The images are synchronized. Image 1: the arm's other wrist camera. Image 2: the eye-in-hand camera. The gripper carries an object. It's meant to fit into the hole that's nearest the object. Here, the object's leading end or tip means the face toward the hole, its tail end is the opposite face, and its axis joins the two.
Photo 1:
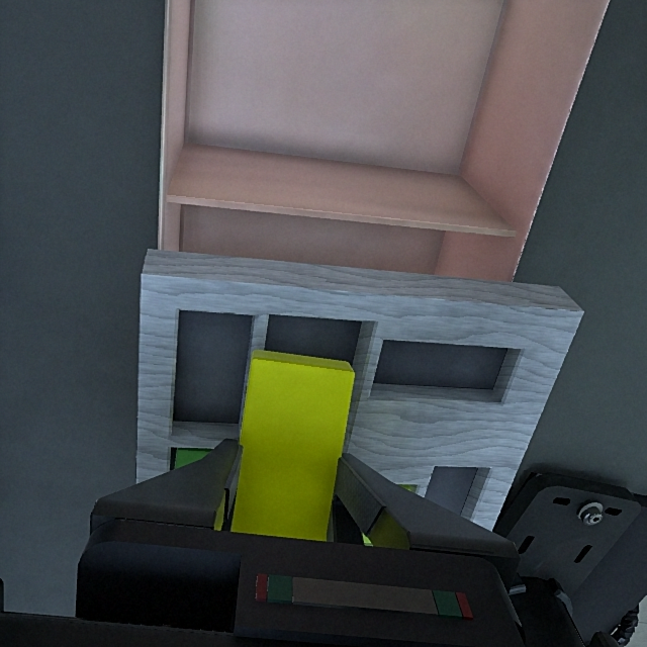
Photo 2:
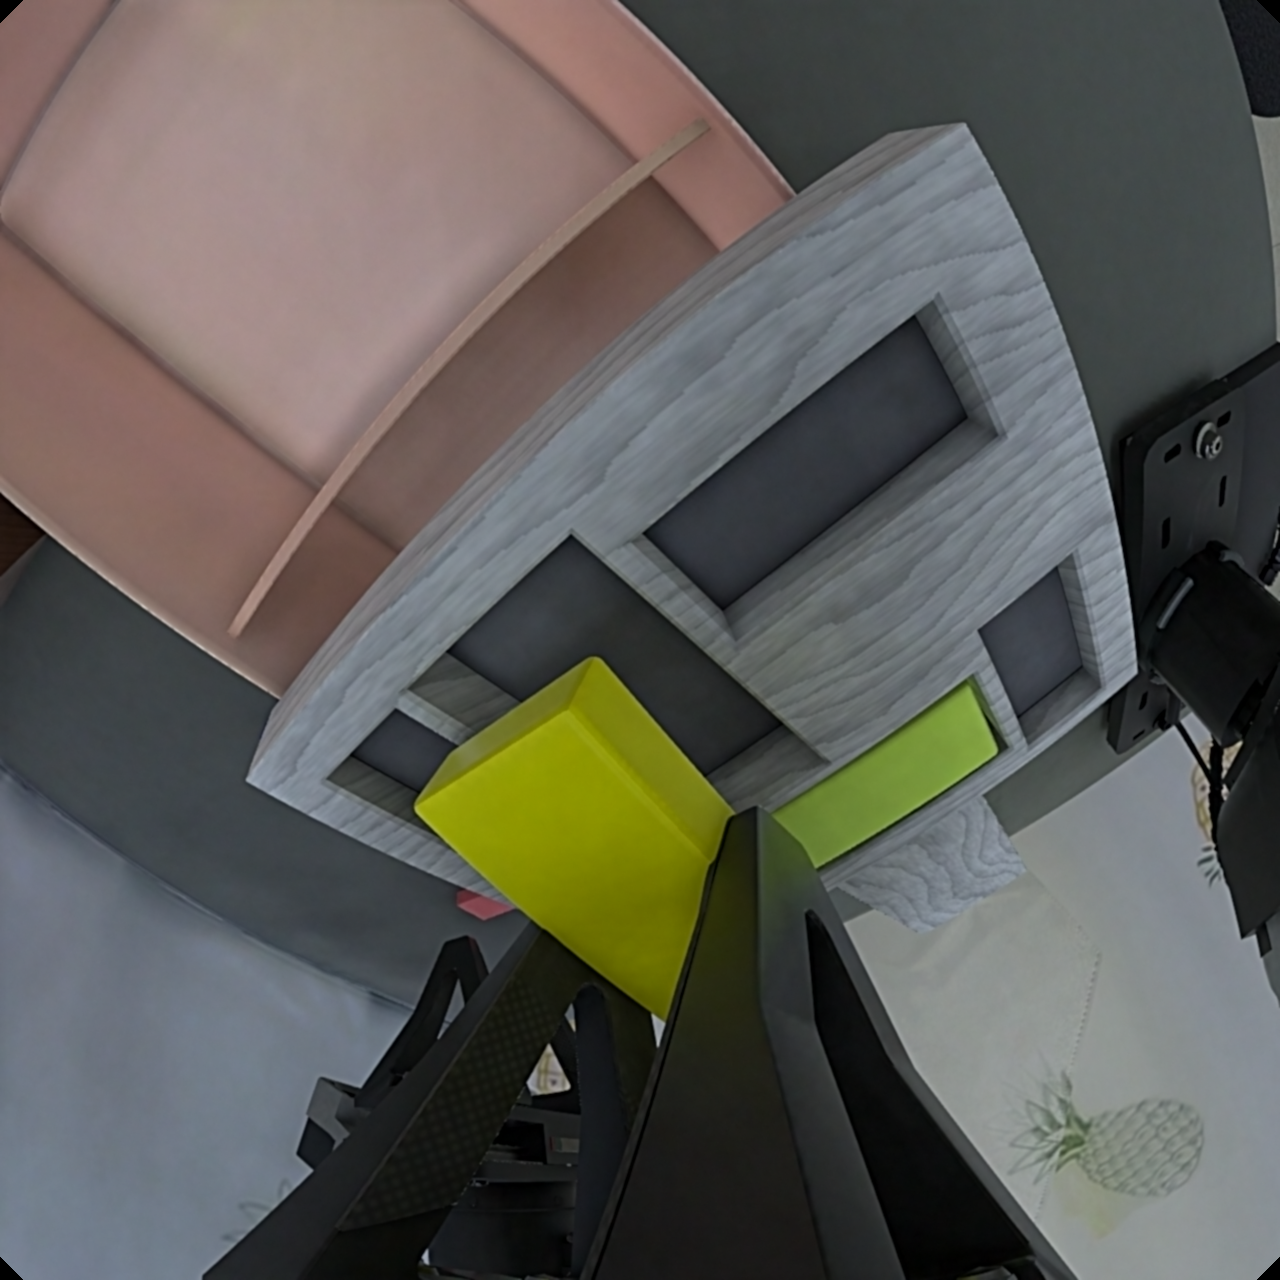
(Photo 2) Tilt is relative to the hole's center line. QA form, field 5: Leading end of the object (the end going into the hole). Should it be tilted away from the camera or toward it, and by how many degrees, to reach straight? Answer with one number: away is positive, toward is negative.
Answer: -15°

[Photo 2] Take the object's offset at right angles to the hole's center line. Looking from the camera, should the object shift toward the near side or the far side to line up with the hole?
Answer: Near side

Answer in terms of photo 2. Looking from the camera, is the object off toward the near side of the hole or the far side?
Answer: Far side

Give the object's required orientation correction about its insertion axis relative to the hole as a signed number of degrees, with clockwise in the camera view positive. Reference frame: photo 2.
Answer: -2°

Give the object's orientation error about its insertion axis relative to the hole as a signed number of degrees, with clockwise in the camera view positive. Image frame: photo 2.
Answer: 2°

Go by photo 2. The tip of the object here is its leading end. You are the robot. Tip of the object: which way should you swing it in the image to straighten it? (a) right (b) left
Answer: b

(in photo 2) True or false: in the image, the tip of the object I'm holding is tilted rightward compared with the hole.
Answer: True

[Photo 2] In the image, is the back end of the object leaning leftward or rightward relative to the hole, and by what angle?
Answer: Leftward, 17°

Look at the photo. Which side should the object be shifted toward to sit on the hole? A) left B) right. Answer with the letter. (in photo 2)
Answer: B

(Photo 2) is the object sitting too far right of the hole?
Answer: no

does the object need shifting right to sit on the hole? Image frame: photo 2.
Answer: yes
